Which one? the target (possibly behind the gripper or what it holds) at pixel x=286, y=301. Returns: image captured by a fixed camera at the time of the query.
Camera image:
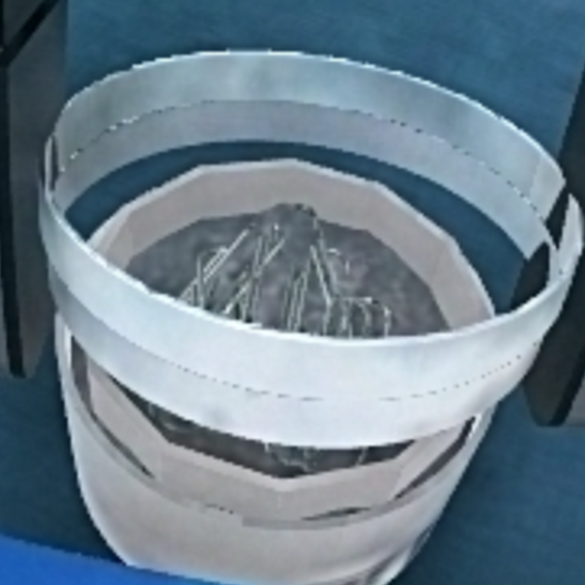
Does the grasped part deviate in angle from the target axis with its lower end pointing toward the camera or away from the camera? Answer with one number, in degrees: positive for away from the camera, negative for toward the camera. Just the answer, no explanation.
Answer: -13

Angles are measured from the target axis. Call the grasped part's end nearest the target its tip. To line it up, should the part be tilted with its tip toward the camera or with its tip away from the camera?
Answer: Tilt it 13° with its tip away from the camera.
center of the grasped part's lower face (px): (301, 261)
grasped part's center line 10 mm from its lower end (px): (313, 186)
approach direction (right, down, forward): [-0.16, 0.77, 0.62]
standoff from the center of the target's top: 7.7 mm
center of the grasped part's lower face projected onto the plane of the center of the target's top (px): (293, 302)
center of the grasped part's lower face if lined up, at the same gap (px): (293, 260)
